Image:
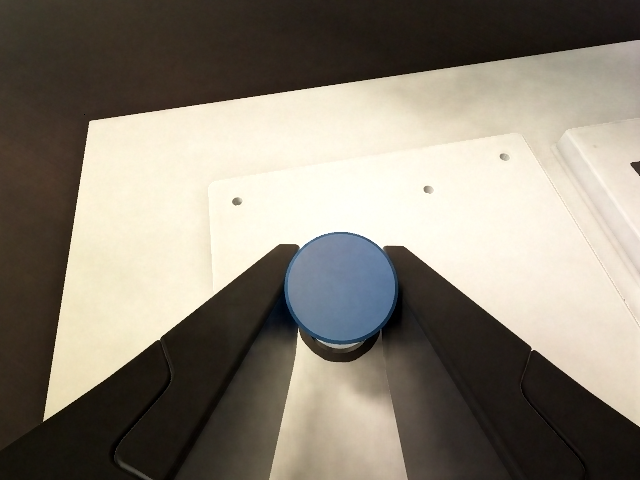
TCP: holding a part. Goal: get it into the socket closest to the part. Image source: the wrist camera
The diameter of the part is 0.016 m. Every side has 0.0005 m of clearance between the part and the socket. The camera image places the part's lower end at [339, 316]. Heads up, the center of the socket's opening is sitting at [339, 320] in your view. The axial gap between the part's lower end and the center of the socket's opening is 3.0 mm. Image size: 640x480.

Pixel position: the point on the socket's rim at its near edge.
[337, 353]
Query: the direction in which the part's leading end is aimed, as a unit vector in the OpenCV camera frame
[0.04, 0.28, 0.96]
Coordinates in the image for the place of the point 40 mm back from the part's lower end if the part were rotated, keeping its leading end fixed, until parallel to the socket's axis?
[343, 241]
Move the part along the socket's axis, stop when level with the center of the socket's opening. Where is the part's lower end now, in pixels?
[339, 320]
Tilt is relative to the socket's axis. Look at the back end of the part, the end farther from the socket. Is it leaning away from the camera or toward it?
Toward it
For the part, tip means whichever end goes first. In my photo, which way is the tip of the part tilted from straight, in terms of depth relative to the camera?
Away from the camera
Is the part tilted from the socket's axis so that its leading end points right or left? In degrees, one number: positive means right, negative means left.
0
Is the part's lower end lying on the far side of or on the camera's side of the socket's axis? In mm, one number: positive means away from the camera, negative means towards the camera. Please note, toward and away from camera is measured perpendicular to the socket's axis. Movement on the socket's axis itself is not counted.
0.1
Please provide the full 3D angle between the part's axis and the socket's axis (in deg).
14 degrees
